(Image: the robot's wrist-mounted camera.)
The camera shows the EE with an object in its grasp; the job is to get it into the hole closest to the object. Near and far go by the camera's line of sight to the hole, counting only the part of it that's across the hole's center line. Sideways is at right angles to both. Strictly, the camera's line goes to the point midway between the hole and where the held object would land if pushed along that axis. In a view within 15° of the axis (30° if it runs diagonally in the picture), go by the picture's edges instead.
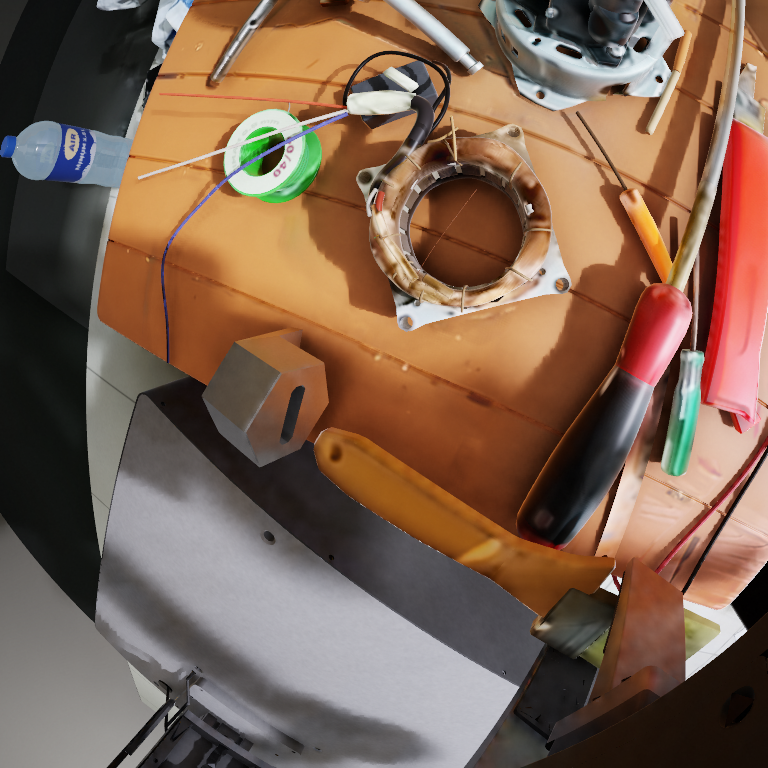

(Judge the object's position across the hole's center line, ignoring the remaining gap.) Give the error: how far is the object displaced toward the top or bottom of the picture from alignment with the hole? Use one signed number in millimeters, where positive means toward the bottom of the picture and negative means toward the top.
+2.0 mm

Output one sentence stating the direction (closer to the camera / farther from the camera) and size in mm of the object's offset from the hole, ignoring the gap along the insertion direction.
The object is 13.0 mm farther from the camera.

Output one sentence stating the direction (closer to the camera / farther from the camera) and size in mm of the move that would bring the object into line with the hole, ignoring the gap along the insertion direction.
Move it 13.0 mm closer to the camera.
